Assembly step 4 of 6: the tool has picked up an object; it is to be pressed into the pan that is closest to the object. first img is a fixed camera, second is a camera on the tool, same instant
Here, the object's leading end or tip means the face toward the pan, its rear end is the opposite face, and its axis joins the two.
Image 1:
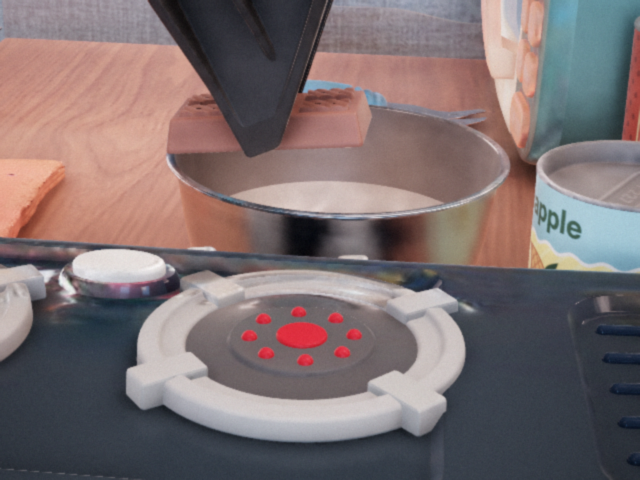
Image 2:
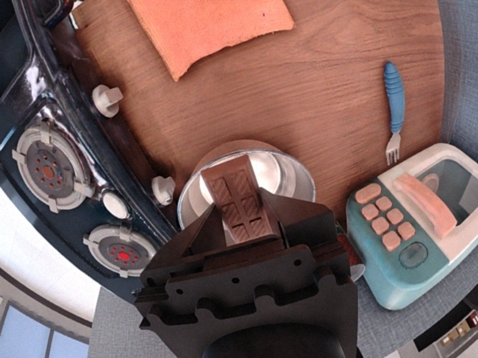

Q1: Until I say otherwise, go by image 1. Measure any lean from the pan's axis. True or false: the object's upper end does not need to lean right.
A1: false
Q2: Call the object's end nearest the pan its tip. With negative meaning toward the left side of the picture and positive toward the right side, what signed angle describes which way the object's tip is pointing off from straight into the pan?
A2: +6°
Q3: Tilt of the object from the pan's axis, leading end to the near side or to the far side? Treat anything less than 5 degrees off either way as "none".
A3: none
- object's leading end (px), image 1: [271, 135]
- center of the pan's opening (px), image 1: [338, 151]
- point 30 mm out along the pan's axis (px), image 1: [340, 68]
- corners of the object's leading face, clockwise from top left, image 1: [188, 124], [372, 117], [362, 147], [165, 154]
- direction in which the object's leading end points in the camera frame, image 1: [0.08, 0.93, 0.37]
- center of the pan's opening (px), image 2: [250, 214]
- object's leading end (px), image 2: [239, 200]
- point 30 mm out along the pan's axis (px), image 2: [257, 242]
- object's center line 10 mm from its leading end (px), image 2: [240, 208]
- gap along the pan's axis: 5.6 mm
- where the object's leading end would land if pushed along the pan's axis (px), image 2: [237, 196]
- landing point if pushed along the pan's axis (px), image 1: [271, 150]
